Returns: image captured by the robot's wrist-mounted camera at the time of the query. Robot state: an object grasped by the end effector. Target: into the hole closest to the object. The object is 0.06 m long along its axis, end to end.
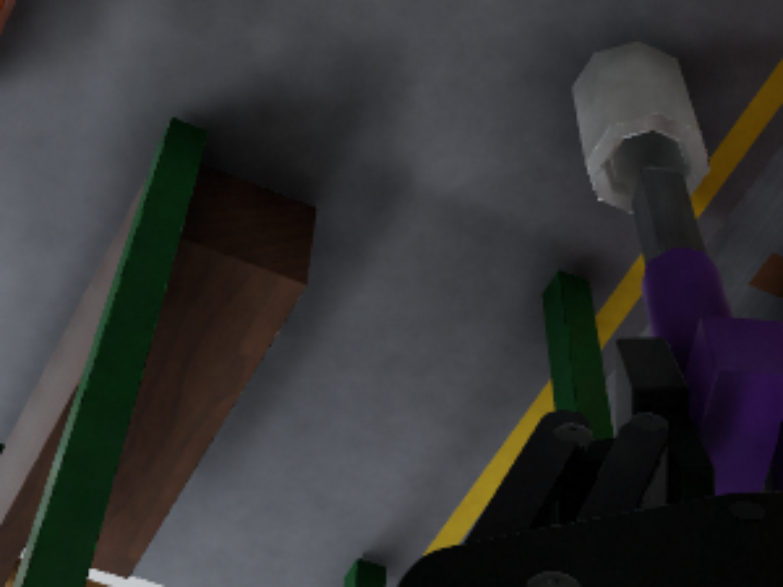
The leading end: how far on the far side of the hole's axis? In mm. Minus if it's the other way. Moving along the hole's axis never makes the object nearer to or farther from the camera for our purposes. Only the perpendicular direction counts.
-2.6

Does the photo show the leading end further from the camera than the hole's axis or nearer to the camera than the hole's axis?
nearer

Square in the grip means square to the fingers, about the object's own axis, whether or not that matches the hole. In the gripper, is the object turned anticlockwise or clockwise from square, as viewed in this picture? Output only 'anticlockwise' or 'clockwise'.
clockwise

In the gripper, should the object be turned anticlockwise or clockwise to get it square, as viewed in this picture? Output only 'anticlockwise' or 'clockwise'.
anticlockwise

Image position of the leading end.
[654, 178]

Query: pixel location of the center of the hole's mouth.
[648, 166]

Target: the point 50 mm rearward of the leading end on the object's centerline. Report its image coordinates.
[713, 409]

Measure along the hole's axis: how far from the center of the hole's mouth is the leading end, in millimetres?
6.9 mm

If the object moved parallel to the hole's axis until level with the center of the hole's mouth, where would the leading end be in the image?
[648, 154]
